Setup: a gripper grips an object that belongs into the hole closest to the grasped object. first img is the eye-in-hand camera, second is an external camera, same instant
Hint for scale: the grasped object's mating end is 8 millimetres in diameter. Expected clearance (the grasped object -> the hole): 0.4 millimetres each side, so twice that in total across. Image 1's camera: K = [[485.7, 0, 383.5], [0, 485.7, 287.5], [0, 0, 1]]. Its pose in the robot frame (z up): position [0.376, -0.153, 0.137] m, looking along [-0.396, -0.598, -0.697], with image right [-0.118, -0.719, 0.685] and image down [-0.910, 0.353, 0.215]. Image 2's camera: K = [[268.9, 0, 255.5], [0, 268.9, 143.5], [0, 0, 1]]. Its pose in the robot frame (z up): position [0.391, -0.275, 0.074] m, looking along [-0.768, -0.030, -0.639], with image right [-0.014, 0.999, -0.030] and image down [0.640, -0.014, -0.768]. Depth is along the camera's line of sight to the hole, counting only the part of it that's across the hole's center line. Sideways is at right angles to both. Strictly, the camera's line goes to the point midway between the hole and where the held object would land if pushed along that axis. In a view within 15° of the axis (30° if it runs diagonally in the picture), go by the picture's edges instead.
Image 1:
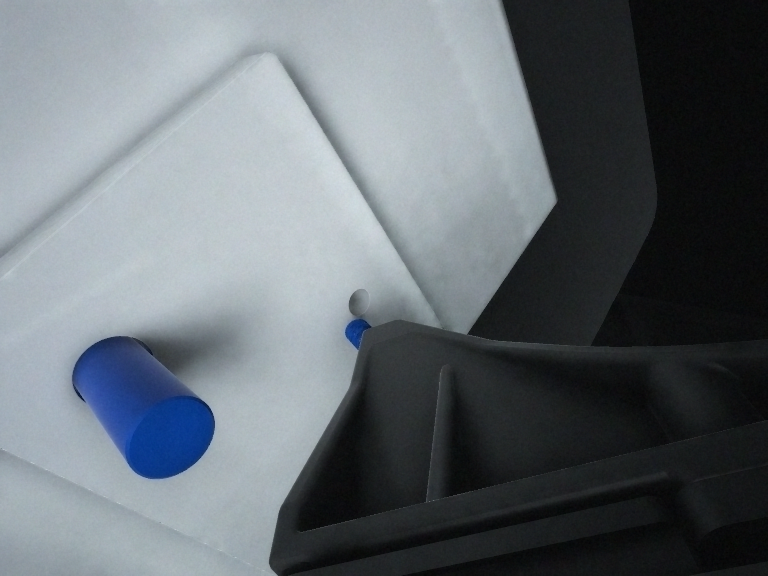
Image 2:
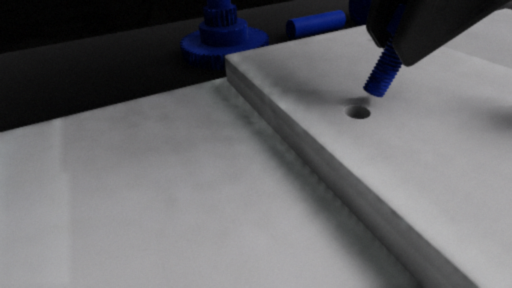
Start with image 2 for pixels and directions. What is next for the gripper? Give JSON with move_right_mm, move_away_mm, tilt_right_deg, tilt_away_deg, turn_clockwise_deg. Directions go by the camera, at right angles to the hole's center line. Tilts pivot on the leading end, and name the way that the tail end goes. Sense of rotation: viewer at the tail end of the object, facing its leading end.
{"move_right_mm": -3.5, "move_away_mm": -7.9, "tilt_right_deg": -14, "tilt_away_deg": -10, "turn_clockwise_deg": 0}
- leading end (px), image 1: [356, 329]
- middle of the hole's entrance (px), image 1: [359, 302]
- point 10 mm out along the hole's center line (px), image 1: [380, 309]
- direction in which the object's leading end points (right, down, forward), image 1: [-0.46, -0.36, 0.81]
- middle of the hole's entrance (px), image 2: [357, 111]
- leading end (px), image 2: [372, 92]
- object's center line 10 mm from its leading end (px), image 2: [387, 66]
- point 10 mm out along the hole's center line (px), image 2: [363, 86]
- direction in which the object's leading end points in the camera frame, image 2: [-0.25, 0.77, 0.58]
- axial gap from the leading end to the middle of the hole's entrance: 4.5 mm
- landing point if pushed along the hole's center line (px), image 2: [369, 102]
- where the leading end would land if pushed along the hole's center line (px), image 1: [347, 325]
